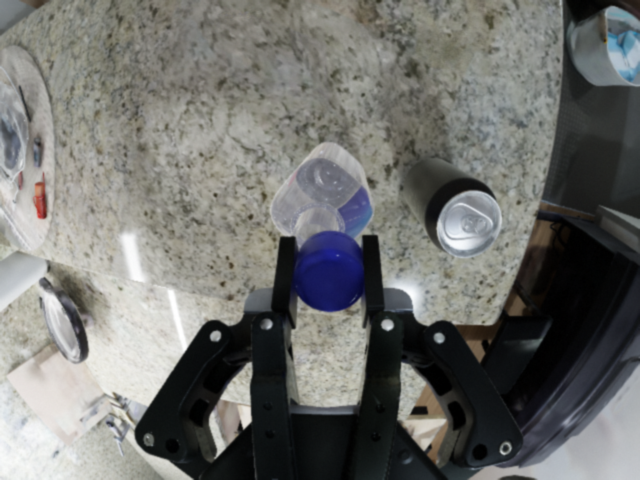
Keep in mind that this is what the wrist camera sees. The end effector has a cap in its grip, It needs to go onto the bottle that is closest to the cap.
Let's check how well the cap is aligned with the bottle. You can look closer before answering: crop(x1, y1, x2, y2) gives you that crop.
crop(250, 180, 380, 310)
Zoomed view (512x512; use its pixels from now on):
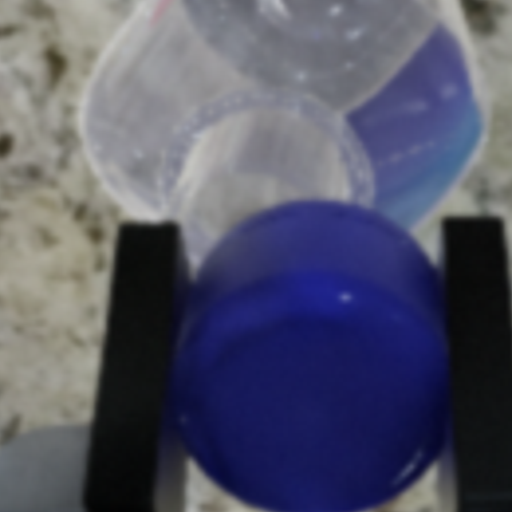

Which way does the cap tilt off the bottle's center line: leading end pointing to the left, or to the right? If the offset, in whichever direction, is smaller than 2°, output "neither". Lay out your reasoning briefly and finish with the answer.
Leading end at (317, 318)
20 mm back along its center line: (312, 405)
If it were straight, that would be at (308, 409)
The difference has a component of 3.7 px to the right
At about 9.47 px/mm, that's 3.7 / 9.47 = 0.4 mm
Its back end leans asin(0.4 / 20) = 1° that way, so its leading end points to the left
Answer: neither
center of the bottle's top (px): (250, 247)
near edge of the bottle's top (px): (264, 160)
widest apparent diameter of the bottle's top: 186 px
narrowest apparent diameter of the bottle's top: 167 px
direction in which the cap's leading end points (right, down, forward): [0.06, -0.40, 0.92]
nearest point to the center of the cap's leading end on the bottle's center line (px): (235, 312)
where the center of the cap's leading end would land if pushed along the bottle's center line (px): (324, 252)
